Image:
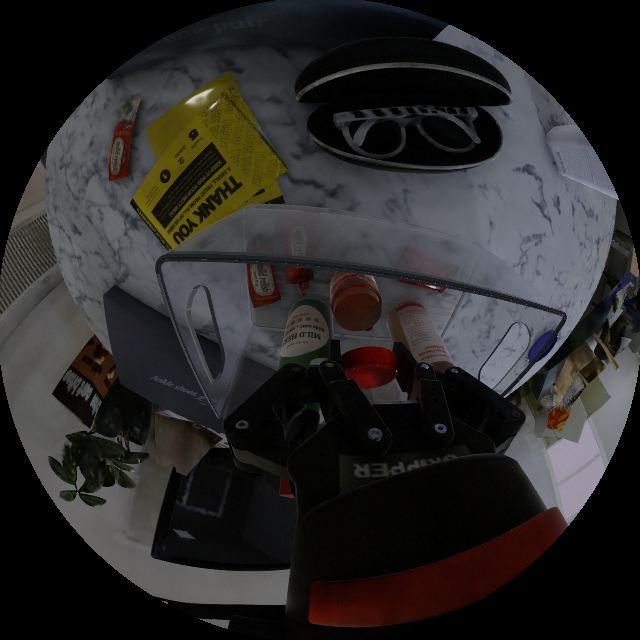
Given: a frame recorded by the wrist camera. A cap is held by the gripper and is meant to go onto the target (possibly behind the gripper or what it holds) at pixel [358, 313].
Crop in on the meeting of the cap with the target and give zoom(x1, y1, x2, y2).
zoom(300, 260, 430, 390)
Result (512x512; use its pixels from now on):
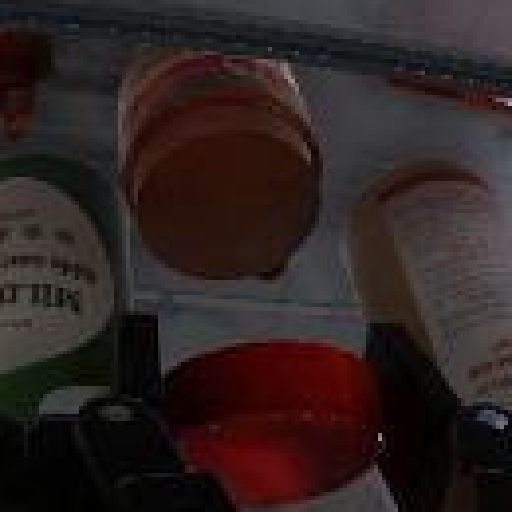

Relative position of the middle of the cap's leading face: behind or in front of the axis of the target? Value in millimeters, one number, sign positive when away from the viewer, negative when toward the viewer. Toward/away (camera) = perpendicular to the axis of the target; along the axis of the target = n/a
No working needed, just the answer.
+15.7

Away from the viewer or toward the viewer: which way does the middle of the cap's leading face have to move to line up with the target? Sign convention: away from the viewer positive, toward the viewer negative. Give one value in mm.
-15.7

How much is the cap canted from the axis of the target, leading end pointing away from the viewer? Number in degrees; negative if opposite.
-11

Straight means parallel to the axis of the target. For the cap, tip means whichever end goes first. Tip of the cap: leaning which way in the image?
Right

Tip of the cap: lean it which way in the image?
Left
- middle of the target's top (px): [229, 210]
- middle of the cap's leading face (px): [260, 403]
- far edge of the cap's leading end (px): [270, 453]
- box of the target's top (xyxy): [135, 130, 320, 280]
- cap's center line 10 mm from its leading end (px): [266, 451]
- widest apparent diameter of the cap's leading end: 234 px
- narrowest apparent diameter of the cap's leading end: 114 px
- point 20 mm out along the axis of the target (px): [241, 273]
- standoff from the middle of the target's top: 39.9 mm
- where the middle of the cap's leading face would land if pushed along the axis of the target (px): [236, 265]
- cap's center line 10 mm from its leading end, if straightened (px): [267, 445]
